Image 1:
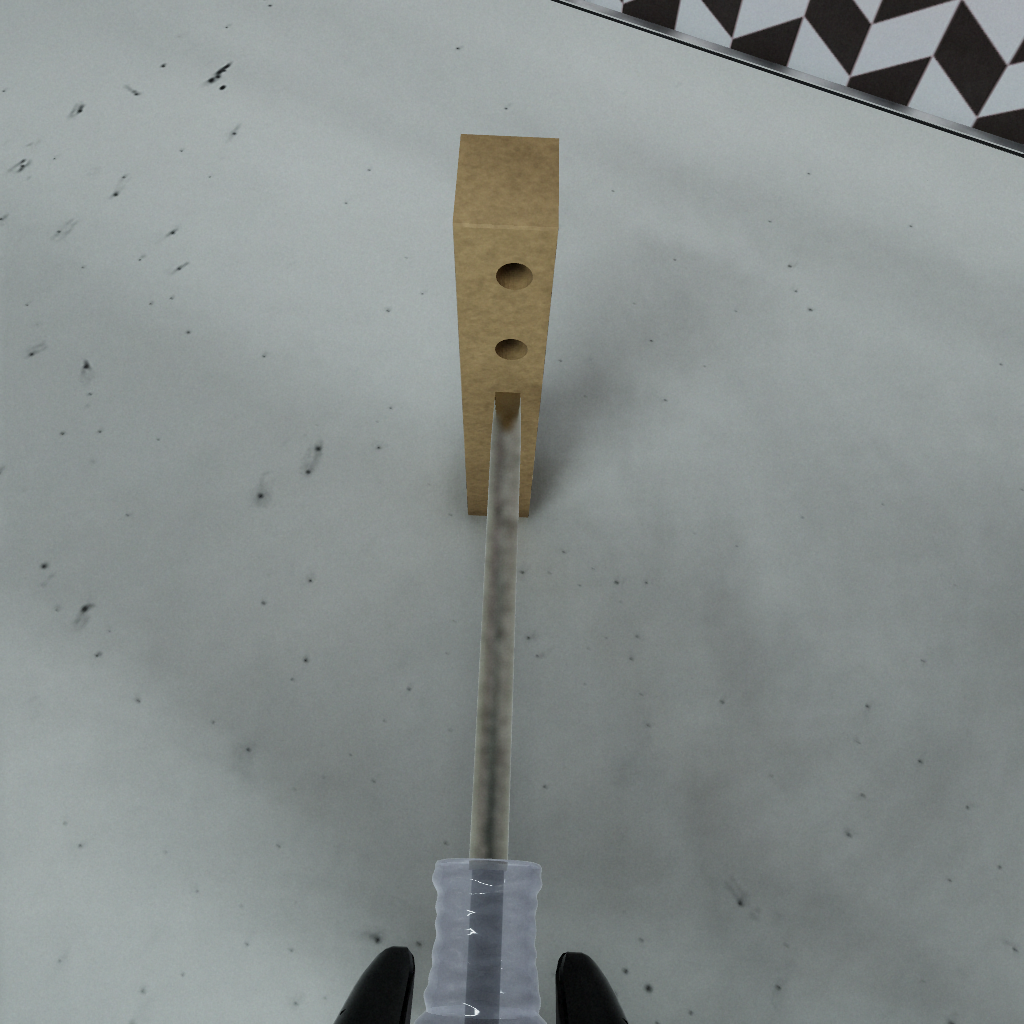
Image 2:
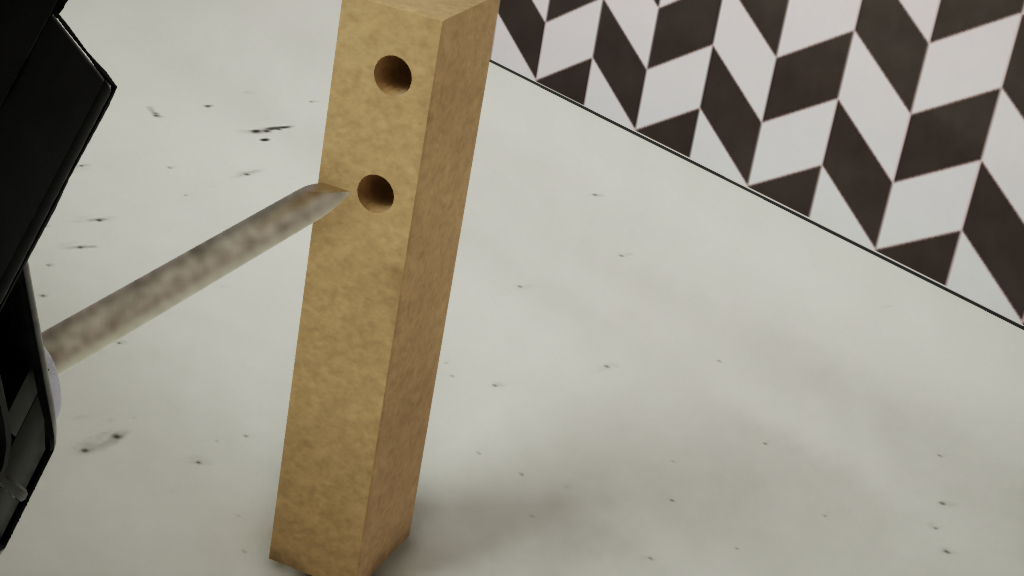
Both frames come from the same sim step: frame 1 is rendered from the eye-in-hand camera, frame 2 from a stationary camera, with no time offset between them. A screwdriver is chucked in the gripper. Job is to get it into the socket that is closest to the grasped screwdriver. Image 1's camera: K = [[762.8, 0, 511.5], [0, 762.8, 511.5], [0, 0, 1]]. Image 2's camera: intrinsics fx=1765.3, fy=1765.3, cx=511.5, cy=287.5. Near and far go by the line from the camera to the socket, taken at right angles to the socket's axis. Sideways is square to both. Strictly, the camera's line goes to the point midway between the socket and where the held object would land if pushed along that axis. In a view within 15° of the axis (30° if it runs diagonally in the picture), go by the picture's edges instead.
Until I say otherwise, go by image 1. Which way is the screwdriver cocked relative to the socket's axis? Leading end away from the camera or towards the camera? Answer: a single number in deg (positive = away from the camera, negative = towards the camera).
0
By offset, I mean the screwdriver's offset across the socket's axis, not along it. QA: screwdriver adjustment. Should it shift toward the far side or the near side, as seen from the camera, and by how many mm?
Far side, 4.6 mm
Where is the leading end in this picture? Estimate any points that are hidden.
(507, 393)
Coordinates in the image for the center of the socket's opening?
(511, 349)
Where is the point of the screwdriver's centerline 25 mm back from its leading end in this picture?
(502, 527)
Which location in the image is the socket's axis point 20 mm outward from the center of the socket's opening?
(507, 444)
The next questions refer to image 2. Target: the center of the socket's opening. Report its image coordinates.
(375, 194)
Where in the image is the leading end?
(335, 188)
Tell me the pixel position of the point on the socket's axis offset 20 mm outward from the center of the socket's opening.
(308, 235)
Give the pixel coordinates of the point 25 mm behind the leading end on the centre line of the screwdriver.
(241, 243)
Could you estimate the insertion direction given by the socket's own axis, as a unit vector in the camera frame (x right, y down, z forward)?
[0.38, -0.33, 0.87]
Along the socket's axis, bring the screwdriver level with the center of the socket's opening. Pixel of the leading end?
(377, 163)
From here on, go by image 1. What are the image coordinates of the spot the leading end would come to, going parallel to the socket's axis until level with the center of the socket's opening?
(510, 332)
